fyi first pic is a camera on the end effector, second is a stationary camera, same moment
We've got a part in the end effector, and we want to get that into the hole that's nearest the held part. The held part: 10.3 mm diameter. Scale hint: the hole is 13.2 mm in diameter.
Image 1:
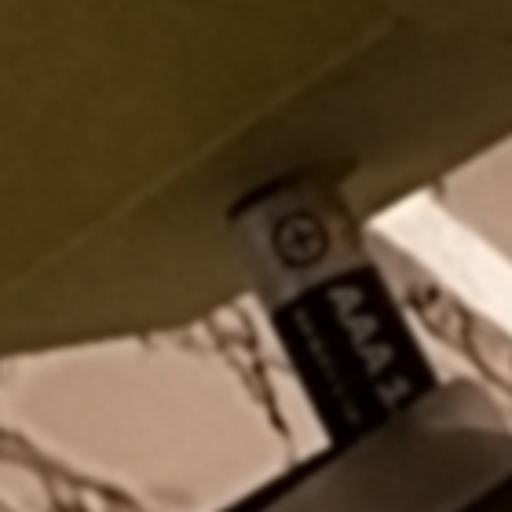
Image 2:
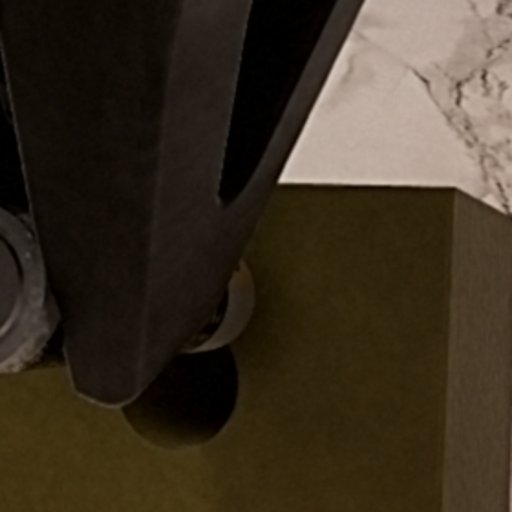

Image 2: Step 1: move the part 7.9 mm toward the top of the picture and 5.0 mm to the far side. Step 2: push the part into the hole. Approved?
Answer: No. That move goes the wrong way. Tilt the part's tail end 5° to the far side, pivoting on its leading end. Shift the part 7.9 mm toward the bottom of the picture and 5.0 mm to the far side. Then slide it straight in.
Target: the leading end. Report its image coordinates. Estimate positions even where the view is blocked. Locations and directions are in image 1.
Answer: (276,198)
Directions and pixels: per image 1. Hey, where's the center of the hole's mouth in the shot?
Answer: (293,190)
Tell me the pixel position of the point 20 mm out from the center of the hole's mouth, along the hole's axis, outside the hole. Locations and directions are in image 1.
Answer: (382,393)
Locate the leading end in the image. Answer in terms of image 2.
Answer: (207,295)
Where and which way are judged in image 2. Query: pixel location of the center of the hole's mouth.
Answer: (175,380)
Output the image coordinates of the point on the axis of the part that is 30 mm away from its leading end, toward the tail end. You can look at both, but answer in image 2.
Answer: (63,290)
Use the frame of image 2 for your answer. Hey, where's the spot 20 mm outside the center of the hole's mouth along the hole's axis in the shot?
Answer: (68,397)
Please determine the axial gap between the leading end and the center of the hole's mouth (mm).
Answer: 2.4 mm
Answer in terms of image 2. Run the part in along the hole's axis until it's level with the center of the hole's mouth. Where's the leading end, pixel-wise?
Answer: (217,295)
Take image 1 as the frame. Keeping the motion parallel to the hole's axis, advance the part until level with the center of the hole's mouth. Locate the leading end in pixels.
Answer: (265,172)
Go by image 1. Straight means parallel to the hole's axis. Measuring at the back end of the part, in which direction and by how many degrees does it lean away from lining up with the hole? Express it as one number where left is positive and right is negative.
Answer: -4°
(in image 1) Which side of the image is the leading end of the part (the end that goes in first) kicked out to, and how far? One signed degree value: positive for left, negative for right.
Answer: 4°
